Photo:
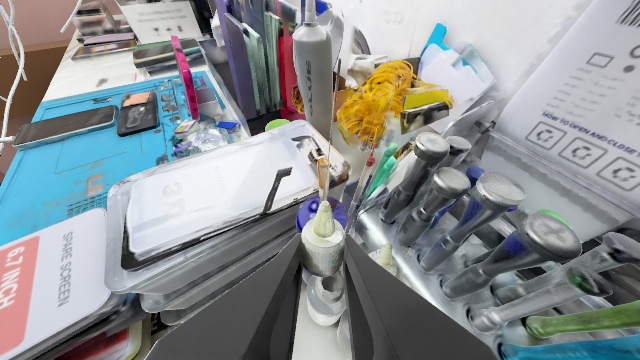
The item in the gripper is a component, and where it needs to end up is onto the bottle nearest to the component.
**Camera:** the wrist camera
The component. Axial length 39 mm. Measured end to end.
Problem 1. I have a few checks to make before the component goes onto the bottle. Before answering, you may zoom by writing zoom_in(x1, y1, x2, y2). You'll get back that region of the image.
zoom_in(230, 170, 380, 320)
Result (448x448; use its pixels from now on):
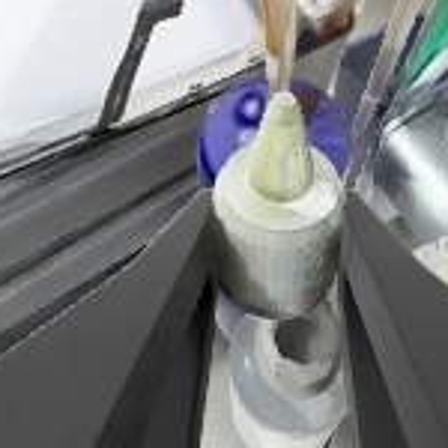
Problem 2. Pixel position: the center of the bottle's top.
[302, 329]
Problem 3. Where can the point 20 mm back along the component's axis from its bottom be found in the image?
[277, 186]
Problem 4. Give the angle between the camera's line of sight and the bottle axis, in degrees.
13.6
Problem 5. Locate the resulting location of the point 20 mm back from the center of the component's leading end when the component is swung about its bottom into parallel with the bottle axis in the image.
[275, 221]
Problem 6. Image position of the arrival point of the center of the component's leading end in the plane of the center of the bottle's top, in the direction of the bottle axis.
[273, 320]
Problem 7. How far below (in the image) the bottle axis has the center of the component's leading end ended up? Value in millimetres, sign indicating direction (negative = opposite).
-2.1
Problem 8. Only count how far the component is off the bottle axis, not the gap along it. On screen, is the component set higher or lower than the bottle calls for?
higher
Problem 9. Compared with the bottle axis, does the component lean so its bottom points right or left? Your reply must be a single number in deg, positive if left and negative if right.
0.7
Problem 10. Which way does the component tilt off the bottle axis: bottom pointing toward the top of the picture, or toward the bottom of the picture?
Down
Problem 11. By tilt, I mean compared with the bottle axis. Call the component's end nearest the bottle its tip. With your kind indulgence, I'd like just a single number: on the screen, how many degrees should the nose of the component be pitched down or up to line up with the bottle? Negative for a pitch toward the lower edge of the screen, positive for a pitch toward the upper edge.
+18.5°
